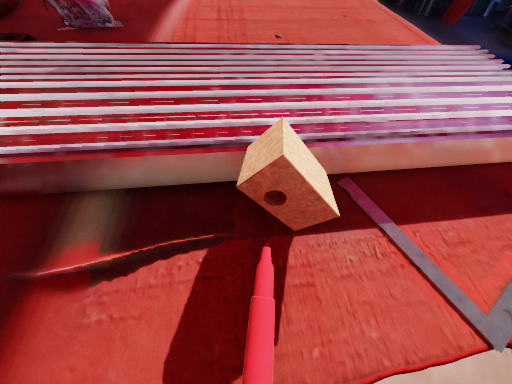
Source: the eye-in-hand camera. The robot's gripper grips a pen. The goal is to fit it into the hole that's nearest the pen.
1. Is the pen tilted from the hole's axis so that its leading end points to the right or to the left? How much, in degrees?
0 degrees
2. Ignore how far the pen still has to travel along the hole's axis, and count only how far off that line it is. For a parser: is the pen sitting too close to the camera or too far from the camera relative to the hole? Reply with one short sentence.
It is too far from the camera.
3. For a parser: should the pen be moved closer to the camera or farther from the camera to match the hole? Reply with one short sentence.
It should be moved closer to the camera.
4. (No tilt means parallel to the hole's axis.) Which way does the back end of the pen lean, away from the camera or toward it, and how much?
Away from the camera, 5 degrees.
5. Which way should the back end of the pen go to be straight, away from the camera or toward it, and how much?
Toward the camera, 5 degrees.
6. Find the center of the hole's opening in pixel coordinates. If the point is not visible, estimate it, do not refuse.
[274, 198]
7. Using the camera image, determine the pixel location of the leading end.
[267, 234]
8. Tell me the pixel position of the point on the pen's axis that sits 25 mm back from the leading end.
[264, 282]
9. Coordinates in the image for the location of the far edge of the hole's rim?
[274, 205]
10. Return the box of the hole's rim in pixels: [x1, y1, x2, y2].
[263, 190, 286, 205]
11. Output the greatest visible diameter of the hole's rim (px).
23
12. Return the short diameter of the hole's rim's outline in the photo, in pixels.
15
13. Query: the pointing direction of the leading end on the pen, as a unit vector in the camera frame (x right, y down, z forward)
[0.11, -0.78, 0.62]
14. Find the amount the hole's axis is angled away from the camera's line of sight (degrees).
48
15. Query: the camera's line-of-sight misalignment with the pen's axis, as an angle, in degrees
67
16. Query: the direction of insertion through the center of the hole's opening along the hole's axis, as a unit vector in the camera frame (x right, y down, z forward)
[0.11, -0.72, 0.69]
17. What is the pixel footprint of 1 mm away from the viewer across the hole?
1.0
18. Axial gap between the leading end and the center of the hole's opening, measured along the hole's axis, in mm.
22.3 mm
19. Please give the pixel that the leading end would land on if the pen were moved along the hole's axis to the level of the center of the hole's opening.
[269, 205]
